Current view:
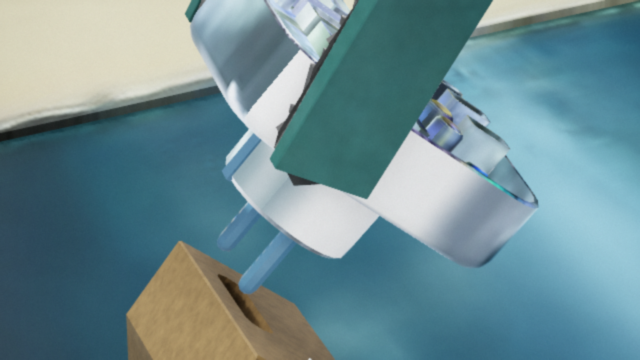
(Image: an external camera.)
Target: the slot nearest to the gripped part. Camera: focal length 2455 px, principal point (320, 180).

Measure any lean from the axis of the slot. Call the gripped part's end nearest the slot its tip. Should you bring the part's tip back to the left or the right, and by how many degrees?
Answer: The right, 4°
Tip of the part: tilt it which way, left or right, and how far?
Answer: 4° to the right
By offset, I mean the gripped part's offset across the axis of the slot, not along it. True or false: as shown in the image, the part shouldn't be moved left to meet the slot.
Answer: True
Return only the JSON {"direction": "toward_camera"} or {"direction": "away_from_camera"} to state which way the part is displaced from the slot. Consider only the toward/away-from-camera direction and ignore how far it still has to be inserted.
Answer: {"direction": "away_from_camera"}
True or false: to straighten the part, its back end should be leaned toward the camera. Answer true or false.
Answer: false
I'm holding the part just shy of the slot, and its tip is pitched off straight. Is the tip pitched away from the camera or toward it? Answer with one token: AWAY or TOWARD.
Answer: AWAY
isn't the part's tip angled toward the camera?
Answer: no
